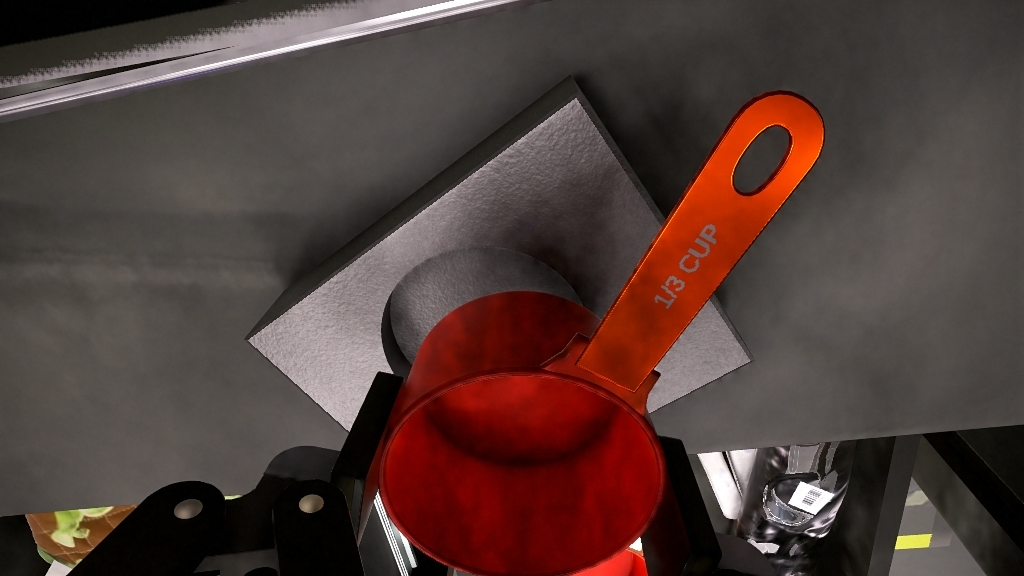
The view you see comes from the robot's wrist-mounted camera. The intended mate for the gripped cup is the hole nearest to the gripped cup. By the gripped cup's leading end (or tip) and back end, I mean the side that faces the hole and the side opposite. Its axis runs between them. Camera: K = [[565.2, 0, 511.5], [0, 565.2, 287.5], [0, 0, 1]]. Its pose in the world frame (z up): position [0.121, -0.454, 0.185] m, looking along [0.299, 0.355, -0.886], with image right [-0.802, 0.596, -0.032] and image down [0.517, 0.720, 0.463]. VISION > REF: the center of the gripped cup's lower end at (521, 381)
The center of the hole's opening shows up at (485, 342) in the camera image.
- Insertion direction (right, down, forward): [0.03, -0.46, 0.89]
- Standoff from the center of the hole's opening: 16 mm

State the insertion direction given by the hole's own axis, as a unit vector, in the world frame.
[0.00, 0.00, -1.00]

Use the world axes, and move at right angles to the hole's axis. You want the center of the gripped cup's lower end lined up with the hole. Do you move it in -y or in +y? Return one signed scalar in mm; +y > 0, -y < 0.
-9
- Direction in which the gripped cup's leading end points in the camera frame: [0.01, -0.46, 0.89]

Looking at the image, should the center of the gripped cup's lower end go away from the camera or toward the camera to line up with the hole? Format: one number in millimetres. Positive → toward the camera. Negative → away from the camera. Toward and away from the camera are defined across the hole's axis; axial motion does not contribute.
2

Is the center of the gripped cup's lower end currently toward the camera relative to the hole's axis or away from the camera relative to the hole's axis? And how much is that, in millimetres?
2 mm away
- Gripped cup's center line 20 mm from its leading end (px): (521, 429)
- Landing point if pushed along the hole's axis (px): (521, 350)

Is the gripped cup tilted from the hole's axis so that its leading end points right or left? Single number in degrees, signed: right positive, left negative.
-1

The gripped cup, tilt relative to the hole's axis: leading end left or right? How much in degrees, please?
1° left

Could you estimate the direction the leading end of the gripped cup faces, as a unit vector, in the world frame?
[0.02, -0.01, -1.00]
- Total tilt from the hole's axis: 1°
